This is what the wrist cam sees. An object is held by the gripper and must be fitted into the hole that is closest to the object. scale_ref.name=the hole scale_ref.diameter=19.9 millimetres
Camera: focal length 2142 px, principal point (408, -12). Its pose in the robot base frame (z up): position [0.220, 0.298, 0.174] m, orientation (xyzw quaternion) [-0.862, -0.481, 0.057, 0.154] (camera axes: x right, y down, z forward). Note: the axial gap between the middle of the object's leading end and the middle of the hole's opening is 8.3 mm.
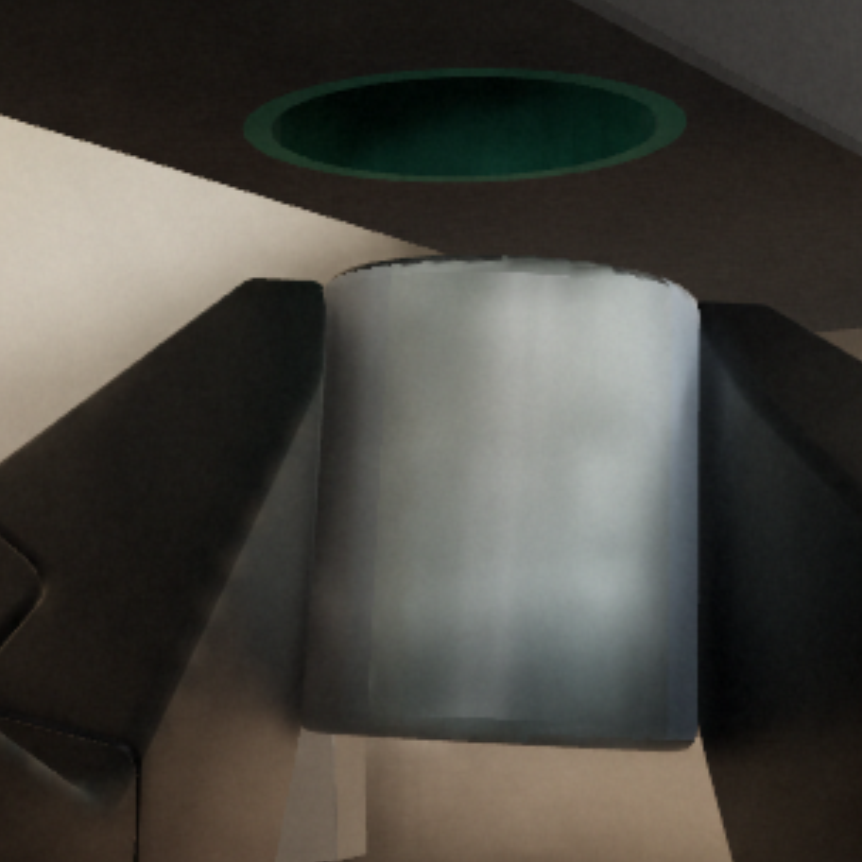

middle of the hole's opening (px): (464, 130)
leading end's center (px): (509, 289)
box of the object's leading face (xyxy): [321, 250, 699, 323]
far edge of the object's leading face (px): (508, 323)
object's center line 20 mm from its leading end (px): (495, 709)
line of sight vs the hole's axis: 75°
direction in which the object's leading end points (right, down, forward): [0.05, -0.95, 0.32]
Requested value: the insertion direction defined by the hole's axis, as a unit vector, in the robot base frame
[-0.85, 0.52, 0.00]
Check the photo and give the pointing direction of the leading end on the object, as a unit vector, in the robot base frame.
[-0.82, 0.57, 0.00]
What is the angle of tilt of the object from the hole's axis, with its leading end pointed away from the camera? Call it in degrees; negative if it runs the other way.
0
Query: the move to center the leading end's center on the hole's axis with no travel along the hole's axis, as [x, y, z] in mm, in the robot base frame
[-1.1, -1.8, -0.1]
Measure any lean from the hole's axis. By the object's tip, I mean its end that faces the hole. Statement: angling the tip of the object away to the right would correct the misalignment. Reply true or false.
false
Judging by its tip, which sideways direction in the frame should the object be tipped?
Left
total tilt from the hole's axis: 4°
